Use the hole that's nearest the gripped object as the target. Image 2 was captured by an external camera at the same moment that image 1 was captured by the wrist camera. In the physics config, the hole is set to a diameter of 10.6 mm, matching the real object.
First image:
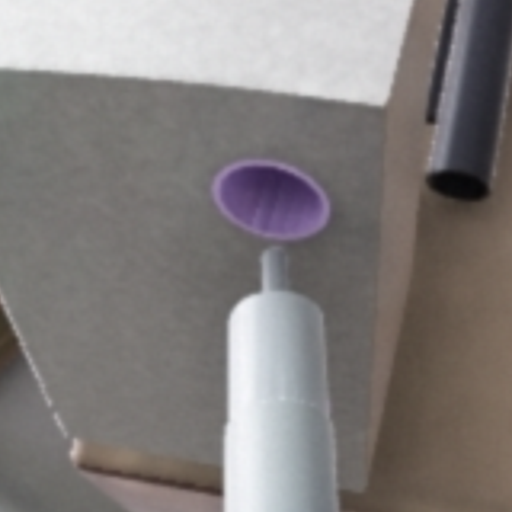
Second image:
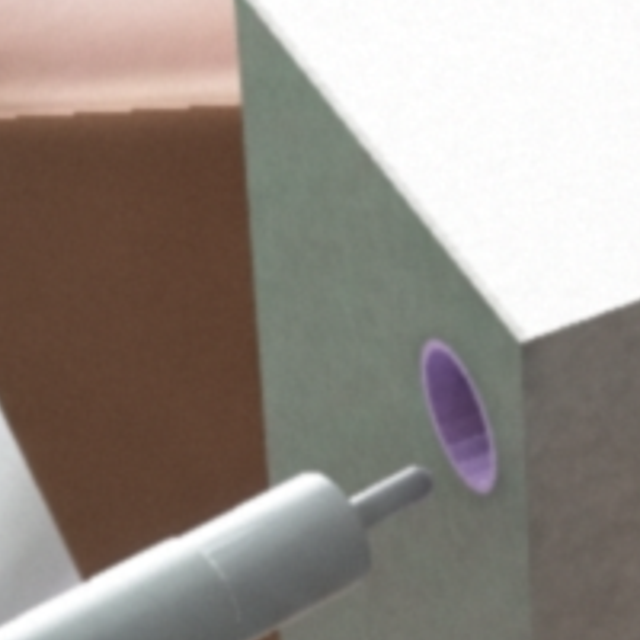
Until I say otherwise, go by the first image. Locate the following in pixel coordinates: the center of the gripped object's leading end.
[274, 249]

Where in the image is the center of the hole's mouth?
[270, 201]

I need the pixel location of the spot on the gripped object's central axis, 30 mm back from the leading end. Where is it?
[282, 507]

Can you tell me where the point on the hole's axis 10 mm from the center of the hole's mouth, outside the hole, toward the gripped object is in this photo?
[246, 279]

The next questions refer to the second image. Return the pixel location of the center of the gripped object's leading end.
[429, 477]

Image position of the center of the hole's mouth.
[458, 416]

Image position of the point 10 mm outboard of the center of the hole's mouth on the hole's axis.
[335, 461]

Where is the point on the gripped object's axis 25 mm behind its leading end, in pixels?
[165, 617]

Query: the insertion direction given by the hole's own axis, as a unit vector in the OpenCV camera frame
[0.88, -0.32, 0.36]

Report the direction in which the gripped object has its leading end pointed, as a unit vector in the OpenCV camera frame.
[0.72, -0.39, 0.57]

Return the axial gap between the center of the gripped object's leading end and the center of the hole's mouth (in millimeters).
3.0 mm

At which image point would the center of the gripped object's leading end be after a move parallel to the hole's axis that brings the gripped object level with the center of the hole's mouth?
[465, 464]

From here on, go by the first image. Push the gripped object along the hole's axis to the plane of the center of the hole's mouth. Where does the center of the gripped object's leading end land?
[281, 227]

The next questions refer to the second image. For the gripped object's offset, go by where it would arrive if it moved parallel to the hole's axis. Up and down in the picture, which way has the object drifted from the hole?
Down

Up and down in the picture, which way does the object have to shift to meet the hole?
Up

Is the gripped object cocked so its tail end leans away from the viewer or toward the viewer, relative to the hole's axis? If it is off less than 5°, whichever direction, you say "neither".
toward

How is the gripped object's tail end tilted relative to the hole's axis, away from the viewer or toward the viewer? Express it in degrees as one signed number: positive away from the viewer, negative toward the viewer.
-14

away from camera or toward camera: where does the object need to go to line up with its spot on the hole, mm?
toward camera, 2.2 mm

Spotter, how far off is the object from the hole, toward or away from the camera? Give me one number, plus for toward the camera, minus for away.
-2.2 mm

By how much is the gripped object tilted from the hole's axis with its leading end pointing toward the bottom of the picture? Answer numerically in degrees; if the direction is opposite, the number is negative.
-7

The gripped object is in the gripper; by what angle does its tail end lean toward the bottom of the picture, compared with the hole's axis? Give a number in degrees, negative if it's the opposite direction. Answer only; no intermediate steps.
7

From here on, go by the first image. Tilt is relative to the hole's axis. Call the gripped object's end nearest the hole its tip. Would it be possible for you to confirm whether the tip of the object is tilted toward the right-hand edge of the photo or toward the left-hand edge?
It is tilted toward the left-hand edge.
